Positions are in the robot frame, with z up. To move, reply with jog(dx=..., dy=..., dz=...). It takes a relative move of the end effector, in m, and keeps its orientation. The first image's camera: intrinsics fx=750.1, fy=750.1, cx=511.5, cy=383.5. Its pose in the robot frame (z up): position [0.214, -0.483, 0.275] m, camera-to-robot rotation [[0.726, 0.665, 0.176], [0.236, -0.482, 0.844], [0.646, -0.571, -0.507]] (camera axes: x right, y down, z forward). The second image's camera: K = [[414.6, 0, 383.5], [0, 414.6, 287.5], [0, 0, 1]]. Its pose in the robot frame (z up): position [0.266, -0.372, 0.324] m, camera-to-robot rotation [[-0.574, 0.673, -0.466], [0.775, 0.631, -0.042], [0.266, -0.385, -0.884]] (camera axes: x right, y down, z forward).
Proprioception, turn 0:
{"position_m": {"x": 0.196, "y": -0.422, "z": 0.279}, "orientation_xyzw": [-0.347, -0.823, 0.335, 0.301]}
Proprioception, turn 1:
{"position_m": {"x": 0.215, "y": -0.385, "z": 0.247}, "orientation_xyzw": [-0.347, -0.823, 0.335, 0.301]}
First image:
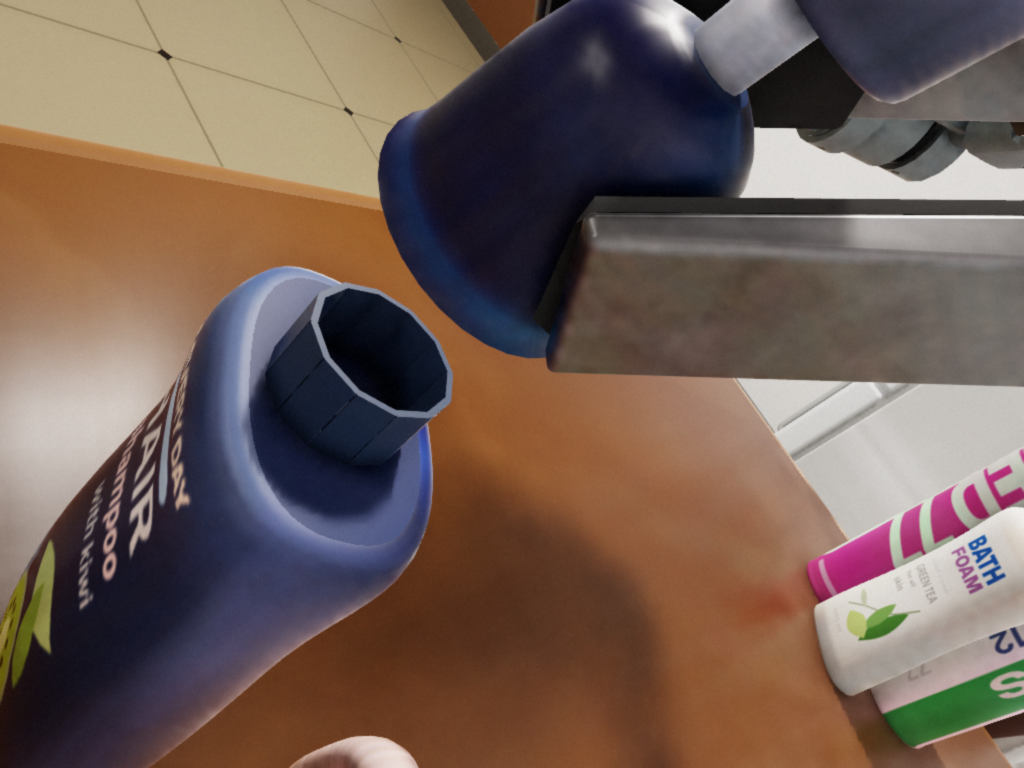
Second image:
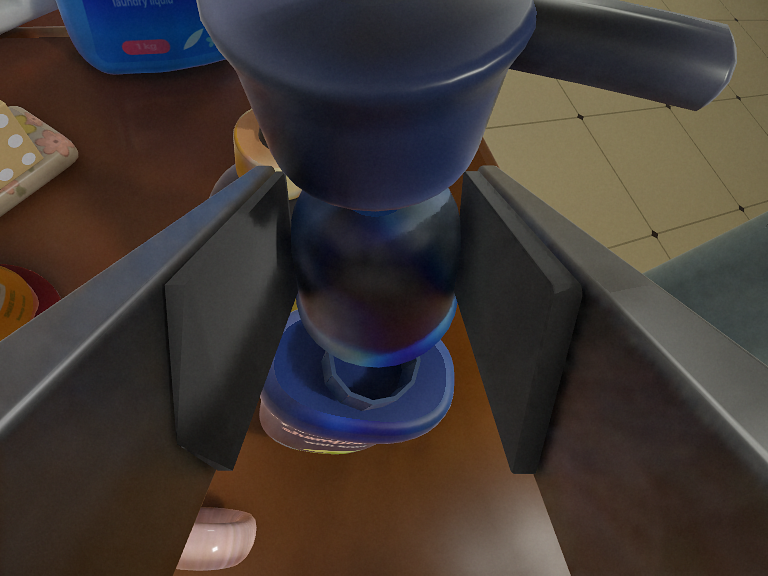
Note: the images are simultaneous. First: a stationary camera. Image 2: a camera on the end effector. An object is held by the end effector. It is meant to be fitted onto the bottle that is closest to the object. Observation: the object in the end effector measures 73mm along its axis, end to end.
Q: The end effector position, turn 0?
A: {"x": 0.196, "y": -0.422, "z": 0.279}
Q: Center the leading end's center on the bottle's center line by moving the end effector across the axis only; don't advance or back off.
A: jog(dx=0.000, dy=0.012, dz=0.000)
